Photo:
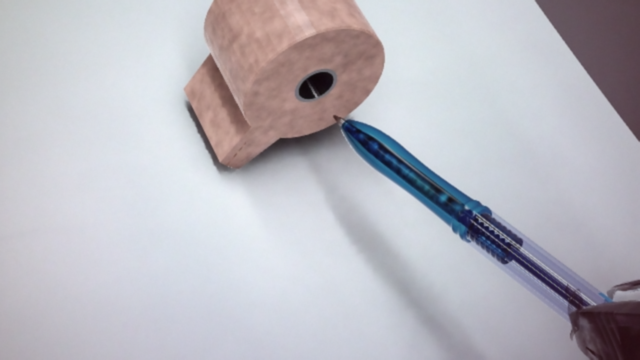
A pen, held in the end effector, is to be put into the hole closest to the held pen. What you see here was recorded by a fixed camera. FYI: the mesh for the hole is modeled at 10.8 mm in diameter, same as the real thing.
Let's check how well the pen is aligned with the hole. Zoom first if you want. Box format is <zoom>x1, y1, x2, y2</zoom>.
<zoom>250, 40, 420, 210</zoom>
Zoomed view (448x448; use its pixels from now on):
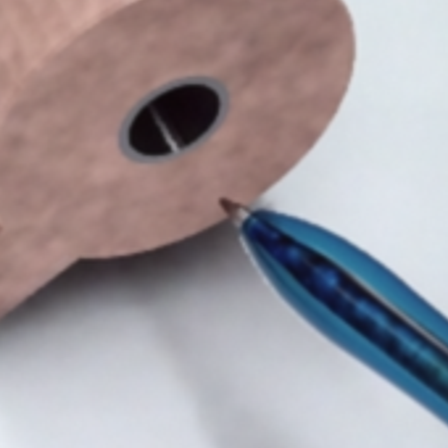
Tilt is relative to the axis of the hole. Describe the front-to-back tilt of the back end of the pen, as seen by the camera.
Leaning toward the camera
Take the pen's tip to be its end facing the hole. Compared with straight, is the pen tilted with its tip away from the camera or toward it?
It's tilted with its tip away from the camera.
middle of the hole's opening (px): [174, 120]
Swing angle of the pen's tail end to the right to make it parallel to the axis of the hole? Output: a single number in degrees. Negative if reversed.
-18.0
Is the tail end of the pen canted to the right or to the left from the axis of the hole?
right
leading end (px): [220, 199]
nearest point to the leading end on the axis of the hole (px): [219, 198]
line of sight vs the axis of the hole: 54.7°
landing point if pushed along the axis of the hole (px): [174, 122]
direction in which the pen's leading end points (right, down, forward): [-0.64, -0.52, 0.57]
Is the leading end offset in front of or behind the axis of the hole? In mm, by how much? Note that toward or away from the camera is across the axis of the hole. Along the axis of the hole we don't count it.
behind, 0.3 mm
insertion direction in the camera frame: [-0.41, -0.75, 0.52]
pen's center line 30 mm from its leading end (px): [413, 347]
